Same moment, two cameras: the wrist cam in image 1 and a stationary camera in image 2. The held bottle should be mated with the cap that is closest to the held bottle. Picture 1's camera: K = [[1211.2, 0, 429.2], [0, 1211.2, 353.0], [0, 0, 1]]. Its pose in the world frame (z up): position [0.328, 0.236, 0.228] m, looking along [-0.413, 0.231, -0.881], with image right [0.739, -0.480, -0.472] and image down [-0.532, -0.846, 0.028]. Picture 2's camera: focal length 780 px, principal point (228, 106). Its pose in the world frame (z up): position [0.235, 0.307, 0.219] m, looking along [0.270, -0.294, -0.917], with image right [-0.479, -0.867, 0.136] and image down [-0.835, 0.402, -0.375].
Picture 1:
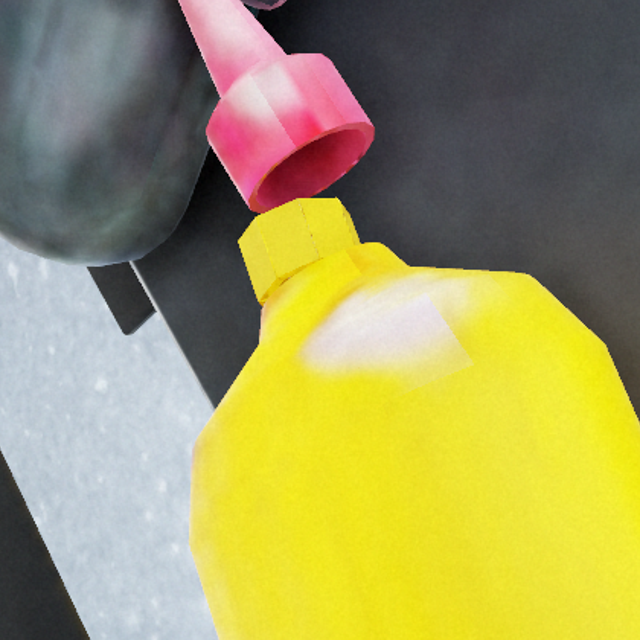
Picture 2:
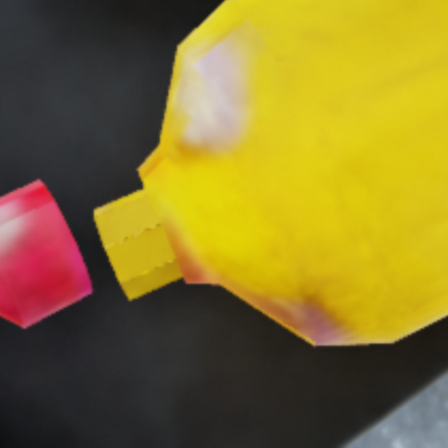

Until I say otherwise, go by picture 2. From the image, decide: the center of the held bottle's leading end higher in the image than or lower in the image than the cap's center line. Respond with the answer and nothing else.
lower
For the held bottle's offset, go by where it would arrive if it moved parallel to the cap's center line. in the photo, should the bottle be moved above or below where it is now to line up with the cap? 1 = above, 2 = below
1
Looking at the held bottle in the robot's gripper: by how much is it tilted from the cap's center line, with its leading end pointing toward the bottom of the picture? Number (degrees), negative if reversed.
-2
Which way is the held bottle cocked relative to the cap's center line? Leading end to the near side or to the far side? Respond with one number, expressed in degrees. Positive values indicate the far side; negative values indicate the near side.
14
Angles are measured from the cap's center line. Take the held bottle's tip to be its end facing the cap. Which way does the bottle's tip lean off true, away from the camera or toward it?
Away
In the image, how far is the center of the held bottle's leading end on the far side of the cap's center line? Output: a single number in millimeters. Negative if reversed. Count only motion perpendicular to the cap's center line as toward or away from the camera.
-2.4
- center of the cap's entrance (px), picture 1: (311, 168)
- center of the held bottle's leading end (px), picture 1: (294, 227)
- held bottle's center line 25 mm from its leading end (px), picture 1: (354, 396)
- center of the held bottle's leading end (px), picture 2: (111, 254)
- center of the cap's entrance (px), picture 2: (63, 237)
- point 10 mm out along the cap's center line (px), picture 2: (120, 210)
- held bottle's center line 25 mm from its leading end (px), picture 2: (256, 191)
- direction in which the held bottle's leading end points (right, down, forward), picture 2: [-0.91, 0.38, -0.13]
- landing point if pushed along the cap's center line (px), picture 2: (80, 269)
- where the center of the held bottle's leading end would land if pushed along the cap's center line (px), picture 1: (274, 194)
